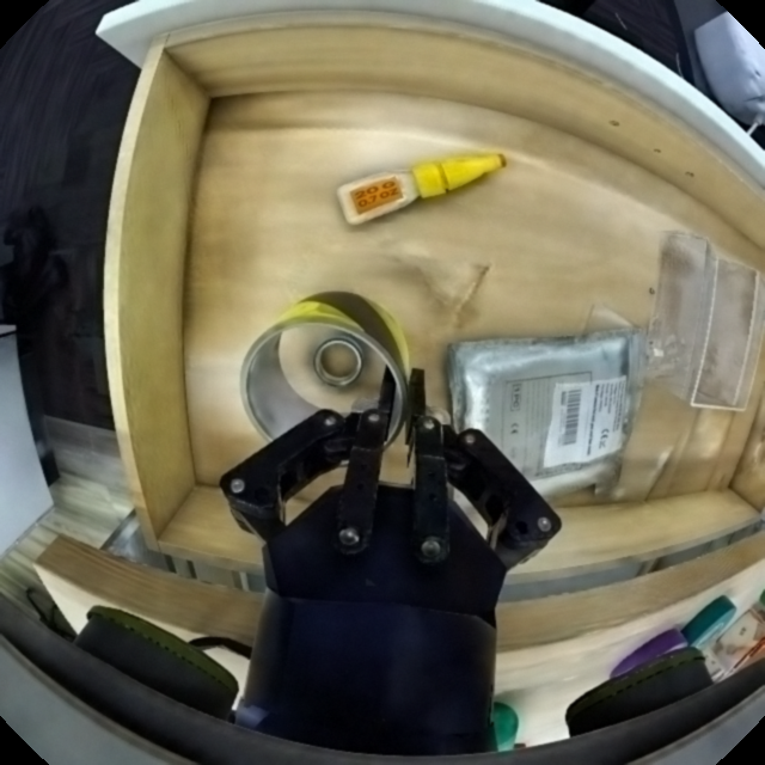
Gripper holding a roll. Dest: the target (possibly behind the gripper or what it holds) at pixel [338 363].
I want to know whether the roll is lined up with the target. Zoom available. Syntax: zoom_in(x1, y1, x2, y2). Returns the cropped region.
zoom_in(210, 210, 440, 440)
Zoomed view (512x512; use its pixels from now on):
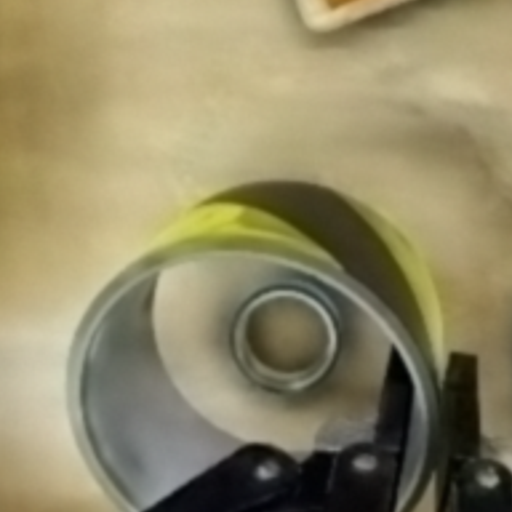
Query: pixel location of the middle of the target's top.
(285,340)
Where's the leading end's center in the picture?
(286,331)
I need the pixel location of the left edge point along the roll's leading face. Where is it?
(140,328)
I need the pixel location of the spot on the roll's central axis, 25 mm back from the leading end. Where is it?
(268,371)
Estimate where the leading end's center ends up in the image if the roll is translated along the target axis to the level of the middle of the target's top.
(291,317)
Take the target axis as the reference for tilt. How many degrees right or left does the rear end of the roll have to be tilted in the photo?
6° right.
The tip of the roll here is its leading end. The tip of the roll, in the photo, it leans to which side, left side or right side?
right
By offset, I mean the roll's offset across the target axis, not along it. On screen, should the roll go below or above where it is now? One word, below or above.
below
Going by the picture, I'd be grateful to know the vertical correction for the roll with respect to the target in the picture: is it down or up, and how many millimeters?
Down, 7.0 mm
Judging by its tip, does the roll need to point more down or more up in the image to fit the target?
down
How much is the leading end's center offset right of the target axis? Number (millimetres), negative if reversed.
2.2
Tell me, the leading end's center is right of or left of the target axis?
right
